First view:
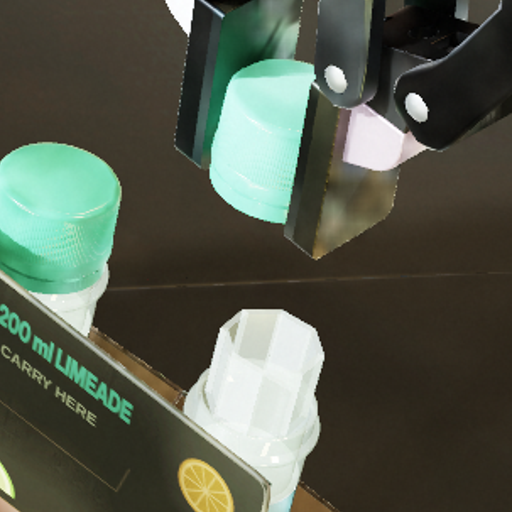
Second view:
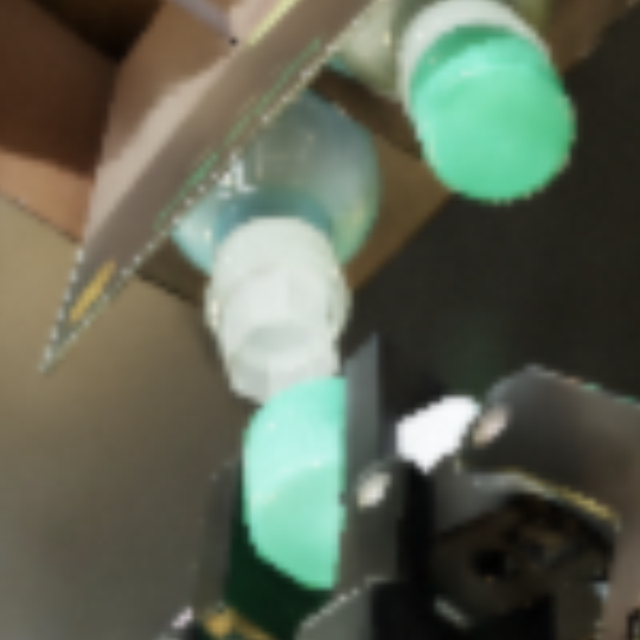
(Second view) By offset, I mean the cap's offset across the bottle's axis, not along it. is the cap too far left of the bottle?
no
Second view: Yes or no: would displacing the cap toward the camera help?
No
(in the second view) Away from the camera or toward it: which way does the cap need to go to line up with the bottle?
away
